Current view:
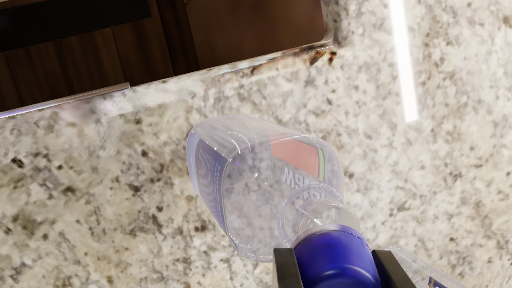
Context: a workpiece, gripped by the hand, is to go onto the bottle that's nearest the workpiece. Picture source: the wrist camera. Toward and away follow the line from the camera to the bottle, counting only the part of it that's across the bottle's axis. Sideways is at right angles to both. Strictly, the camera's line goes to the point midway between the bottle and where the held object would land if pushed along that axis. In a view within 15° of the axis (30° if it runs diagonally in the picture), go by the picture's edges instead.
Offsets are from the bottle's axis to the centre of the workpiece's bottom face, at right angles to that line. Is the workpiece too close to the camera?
Yes.
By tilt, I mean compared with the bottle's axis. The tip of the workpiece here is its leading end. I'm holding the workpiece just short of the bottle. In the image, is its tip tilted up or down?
Up
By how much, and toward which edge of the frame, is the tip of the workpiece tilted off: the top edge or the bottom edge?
24.5° toward the top edge
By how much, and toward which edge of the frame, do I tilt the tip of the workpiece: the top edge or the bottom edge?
24.5° toward the bottom edge
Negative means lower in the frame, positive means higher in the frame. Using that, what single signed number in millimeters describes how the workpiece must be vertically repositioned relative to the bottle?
+7.5 mm
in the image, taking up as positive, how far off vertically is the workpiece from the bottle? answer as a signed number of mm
-7.5 mm
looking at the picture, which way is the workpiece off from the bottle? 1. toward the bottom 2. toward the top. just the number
1
